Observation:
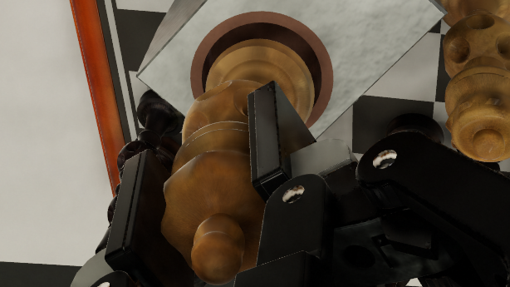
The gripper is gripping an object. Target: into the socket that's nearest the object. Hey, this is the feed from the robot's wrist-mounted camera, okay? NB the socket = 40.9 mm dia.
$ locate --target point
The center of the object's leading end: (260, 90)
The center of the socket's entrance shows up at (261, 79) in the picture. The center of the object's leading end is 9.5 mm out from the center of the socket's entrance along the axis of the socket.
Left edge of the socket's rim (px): (201, 75)
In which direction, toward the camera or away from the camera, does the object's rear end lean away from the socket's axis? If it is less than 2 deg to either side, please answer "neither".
Toward
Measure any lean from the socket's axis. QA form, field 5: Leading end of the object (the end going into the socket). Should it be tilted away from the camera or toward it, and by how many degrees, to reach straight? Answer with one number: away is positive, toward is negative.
-7.9°
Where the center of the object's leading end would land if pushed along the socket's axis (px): (261, 80)
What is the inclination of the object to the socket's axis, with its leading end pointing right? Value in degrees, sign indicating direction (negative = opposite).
5.2
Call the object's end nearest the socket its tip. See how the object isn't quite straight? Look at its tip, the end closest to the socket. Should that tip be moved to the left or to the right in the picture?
Left
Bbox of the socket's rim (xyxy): [202, 22, 321, 133]
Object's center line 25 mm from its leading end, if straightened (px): (258, 123)
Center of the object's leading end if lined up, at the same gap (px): (260, 90)
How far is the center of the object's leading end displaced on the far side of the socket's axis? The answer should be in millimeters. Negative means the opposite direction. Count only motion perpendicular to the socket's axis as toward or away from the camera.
0.2
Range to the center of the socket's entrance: 27.4 cm
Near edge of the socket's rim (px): (264, 22)
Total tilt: 9.5 deg
